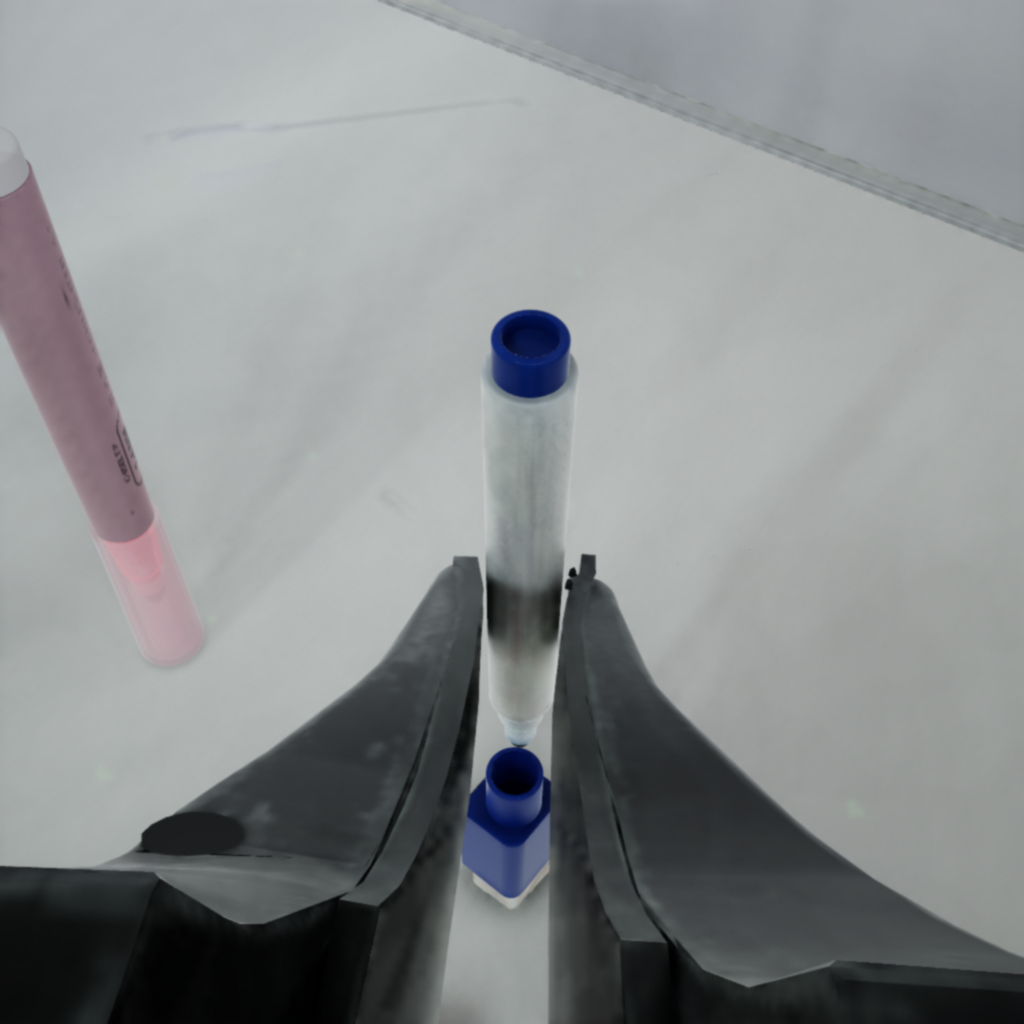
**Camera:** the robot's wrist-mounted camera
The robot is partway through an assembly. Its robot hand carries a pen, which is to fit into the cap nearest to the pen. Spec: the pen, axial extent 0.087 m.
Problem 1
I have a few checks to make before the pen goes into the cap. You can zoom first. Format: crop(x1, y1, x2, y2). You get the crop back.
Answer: crop(420, 630, 620, 830)
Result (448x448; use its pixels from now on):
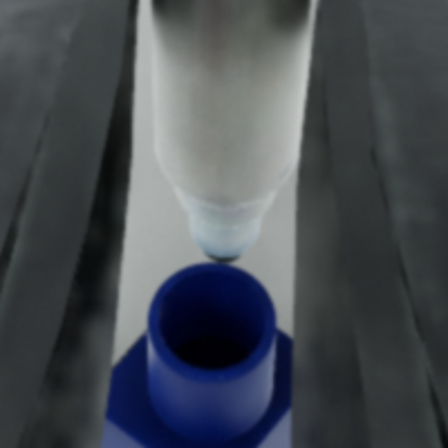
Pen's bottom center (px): [224, 248]
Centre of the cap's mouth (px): [212, 319]
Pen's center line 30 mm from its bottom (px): [229, 27]
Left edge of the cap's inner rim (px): [158, 317]
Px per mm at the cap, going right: 14.4
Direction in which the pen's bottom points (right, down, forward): [-0.01, 0.60, 0.80]
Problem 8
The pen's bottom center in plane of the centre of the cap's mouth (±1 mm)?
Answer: No
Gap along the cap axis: 4.6 mm
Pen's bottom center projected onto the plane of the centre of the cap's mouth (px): [223, 279]
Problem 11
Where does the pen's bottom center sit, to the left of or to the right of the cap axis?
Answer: Right
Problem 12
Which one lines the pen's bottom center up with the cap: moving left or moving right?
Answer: Left
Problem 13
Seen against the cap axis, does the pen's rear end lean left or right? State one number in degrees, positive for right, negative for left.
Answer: -0.3
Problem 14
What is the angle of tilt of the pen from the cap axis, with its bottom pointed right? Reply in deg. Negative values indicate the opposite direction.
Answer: 0.3
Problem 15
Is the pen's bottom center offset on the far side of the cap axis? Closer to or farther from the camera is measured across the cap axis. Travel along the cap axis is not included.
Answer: Yes
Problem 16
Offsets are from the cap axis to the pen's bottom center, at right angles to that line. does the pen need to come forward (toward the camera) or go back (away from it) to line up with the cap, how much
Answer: forward, 3.0 mm
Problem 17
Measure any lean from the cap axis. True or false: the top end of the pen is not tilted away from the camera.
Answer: True
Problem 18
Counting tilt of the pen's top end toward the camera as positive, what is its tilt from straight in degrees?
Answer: 2.2°
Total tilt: 2.2 degrees
